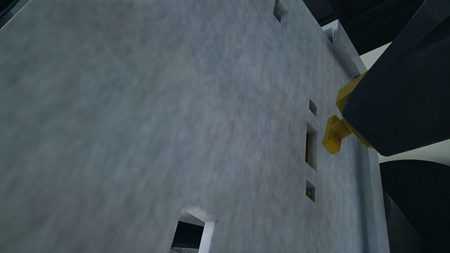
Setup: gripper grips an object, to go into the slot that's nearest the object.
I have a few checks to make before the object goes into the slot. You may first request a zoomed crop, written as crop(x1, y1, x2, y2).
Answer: crop(260, 90, 360, 190)
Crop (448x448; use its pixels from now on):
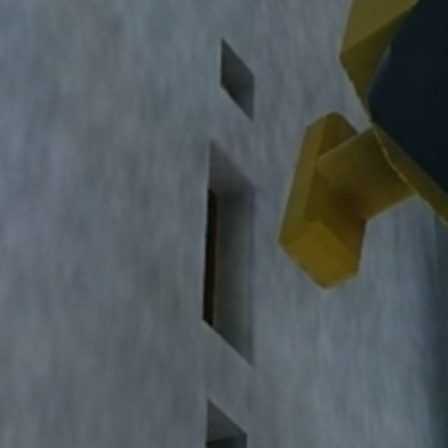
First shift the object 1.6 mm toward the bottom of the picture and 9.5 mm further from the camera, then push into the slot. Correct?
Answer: Not yet. Swing the object's rear end 13° toward the bottom of the picture and 5° further from the camera, pivoting on its leading end. Twist it 21° anticlockwise, as seen from its rear end. Then make that move, and slide it straight in.
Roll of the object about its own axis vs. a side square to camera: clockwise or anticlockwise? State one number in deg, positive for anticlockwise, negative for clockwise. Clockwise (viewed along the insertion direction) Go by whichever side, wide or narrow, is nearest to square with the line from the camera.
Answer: 23
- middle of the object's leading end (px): (310, 208)
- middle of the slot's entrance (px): (232, 248)
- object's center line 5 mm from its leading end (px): (356, 181)
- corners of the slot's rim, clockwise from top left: (213, 142), (255, 188), (252, 360), (206, 315)
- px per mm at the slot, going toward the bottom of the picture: 9.9
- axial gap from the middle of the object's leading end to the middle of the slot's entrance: 12.7 mm
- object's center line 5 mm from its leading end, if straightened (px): (363, 192)
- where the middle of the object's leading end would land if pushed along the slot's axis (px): (187, 244)
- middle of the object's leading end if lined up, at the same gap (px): (351, 214)
